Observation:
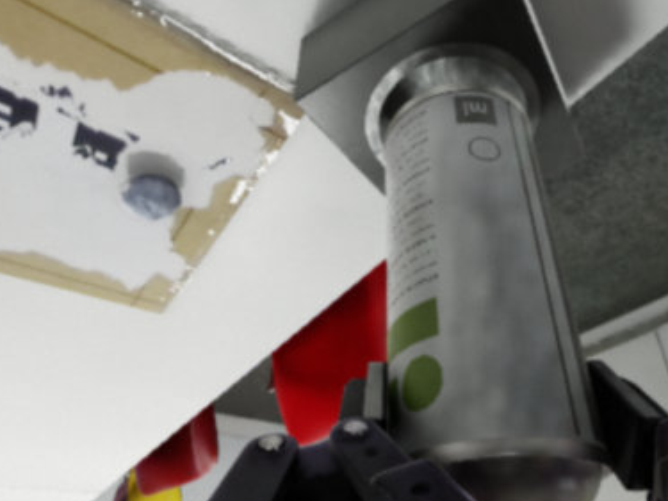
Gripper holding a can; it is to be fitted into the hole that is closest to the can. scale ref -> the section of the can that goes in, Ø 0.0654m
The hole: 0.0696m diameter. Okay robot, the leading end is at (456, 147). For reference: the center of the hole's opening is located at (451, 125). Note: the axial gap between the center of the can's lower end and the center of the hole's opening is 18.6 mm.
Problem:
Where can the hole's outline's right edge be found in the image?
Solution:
(526, 112)
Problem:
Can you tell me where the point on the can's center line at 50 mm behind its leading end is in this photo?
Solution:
(467, 235)
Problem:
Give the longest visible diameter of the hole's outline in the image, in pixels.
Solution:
150 px
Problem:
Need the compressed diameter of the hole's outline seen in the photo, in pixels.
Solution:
120 px
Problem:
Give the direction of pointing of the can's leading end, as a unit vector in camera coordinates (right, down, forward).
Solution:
[-0.02, -0.85, 0.52]
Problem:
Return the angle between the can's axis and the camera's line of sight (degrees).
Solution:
42°
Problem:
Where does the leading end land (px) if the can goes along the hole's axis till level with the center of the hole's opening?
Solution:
(453, 119)
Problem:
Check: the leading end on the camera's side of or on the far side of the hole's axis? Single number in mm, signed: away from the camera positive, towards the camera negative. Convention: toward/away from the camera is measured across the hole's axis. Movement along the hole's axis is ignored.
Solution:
-3
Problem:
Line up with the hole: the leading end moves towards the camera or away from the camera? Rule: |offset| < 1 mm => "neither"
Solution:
Away
